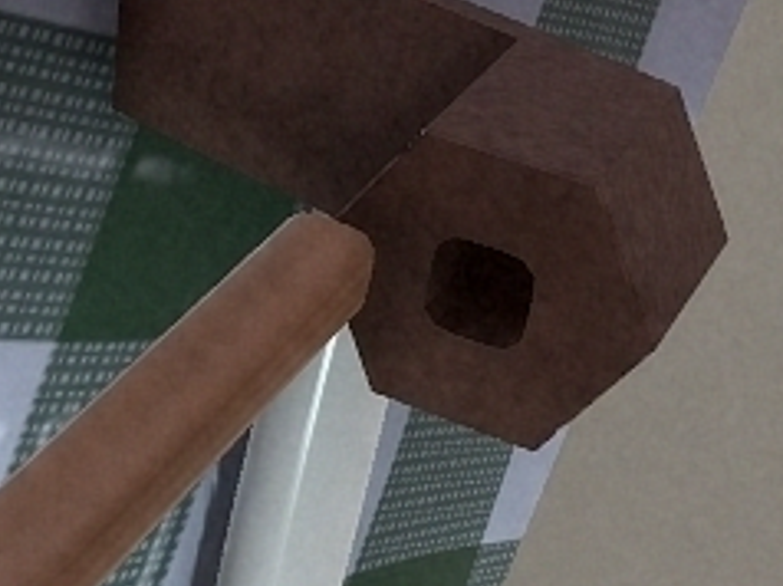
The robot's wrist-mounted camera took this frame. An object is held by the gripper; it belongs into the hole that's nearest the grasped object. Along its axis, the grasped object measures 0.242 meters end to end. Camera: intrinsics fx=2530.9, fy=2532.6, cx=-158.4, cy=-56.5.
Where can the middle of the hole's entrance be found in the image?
[478, 293]

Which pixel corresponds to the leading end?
[331, 256]

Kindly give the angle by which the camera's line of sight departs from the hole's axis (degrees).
29.0°

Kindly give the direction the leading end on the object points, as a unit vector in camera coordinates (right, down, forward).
[0.52, -0.26, 0.81]

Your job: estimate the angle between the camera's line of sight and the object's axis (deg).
30.6°

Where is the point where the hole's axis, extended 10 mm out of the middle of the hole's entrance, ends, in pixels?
[426, 353]

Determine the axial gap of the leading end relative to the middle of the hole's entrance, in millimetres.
5.6 mm

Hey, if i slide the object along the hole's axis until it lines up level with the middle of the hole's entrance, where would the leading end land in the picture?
[362, 226]

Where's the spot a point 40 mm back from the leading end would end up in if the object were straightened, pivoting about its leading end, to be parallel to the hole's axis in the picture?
[43, 539]

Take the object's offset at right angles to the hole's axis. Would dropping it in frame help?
Yes

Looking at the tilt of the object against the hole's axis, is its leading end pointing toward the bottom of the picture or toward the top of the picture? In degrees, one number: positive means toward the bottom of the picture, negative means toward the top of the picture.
-0.1
